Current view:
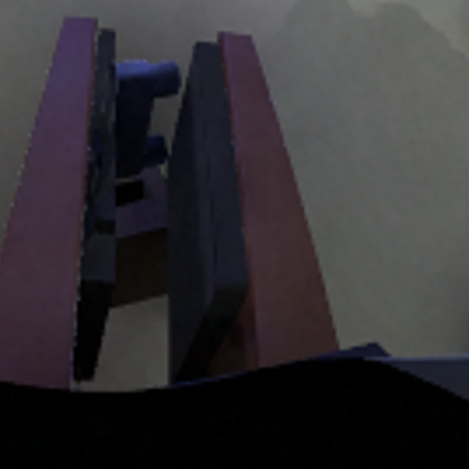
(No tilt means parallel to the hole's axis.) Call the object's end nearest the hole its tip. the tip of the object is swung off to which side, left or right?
left
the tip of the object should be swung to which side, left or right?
right
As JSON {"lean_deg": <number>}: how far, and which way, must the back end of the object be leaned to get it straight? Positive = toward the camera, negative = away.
{"lean_deg": -4.5}
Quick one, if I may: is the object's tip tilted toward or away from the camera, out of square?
Away
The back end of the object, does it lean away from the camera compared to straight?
No
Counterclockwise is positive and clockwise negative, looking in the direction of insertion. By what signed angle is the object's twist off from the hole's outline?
+10.0°
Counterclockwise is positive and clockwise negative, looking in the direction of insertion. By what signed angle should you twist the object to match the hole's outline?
-10.0°
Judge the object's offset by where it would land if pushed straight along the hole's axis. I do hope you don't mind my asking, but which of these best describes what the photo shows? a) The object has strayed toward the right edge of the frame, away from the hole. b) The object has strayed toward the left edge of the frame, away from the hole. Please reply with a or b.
a
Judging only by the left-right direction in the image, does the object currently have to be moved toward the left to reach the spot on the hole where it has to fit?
Yes
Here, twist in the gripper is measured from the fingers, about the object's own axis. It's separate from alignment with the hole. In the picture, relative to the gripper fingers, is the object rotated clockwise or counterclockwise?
It's rotated counterclockwise.
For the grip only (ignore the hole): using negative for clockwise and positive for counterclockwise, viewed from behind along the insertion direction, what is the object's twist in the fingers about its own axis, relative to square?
24.1°
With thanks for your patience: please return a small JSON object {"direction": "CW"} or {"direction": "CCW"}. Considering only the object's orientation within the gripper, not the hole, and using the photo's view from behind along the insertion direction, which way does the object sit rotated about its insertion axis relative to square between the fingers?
{"direction": "CCW"}
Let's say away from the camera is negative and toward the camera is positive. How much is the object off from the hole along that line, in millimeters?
+6.4 mm
